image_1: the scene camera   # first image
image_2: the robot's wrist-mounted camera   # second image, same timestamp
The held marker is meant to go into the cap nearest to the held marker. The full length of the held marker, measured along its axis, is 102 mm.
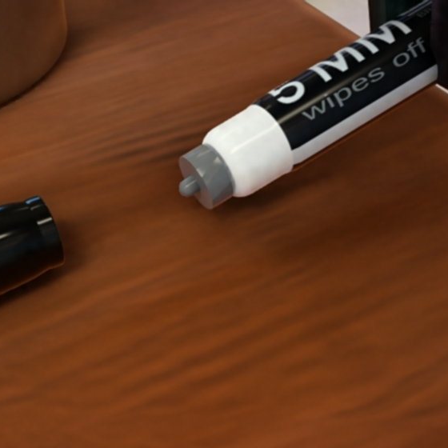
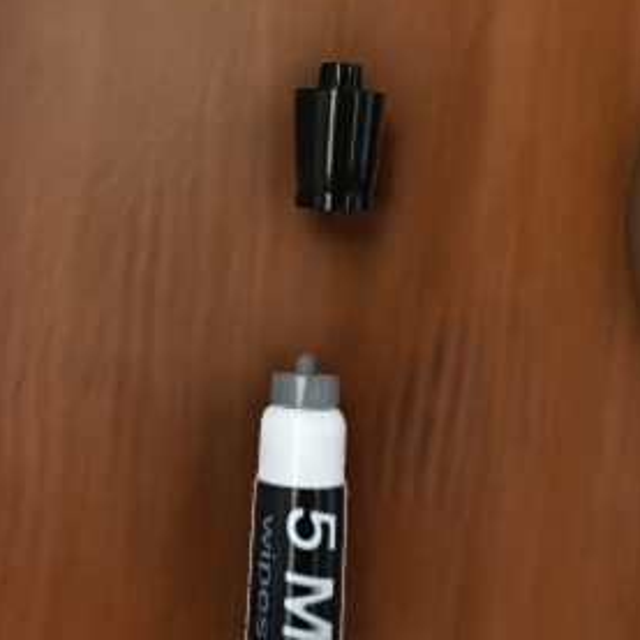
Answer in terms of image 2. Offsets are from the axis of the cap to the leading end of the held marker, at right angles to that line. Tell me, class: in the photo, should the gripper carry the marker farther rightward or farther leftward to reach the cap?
It should carry it farther rightward.
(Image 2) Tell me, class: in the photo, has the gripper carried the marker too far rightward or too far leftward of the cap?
It has carried it too far leftward.
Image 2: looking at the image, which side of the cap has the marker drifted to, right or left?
left
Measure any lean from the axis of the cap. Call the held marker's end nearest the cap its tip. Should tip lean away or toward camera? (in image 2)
toward
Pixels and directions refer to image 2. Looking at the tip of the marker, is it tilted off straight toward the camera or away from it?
Away
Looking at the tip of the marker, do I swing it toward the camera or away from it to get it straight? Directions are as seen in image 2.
Toward
